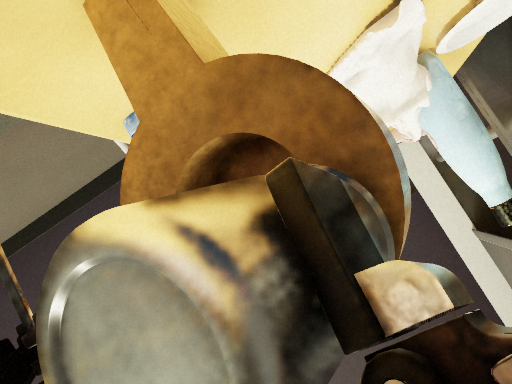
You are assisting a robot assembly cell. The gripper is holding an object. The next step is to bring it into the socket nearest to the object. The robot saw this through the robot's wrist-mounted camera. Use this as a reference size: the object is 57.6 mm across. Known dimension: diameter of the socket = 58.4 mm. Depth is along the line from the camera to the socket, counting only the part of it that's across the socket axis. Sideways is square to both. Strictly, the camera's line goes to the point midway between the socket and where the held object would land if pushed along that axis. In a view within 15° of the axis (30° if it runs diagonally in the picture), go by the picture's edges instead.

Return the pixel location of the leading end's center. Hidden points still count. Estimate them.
(306, 248)

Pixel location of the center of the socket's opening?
(240, 212)

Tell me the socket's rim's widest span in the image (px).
158

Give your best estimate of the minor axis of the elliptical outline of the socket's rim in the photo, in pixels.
141

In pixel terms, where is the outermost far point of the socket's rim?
(181, 241)

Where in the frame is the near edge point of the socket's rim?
(309, 177)

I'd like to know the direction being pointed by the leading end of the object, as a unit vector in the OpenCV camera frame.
[0.45, -0.11, 0.88]

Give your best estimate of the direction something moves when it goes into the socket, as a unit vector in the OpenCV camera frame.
[0.39, -0.08, 0.92]

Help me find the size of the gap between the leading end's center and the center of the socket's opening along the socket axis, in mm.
3.3

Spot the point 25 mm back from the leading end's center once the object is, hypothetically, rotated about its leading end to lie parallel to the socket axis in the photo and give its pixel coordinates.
(281, 266)

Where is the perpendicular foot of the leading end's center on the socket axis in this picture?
(236, 213)

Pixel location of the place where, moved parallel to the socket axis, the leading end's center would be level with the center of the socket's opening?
(309, 246)

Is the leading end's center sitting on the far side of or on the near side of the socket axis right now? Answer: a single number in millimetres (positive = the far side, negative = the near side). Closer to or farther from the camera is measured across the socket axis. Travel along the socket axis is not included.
-18.6

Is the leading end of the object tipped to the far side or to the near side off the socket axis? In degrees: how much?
4° to the near side

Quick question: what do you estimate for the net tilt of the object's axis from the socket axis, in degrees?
4
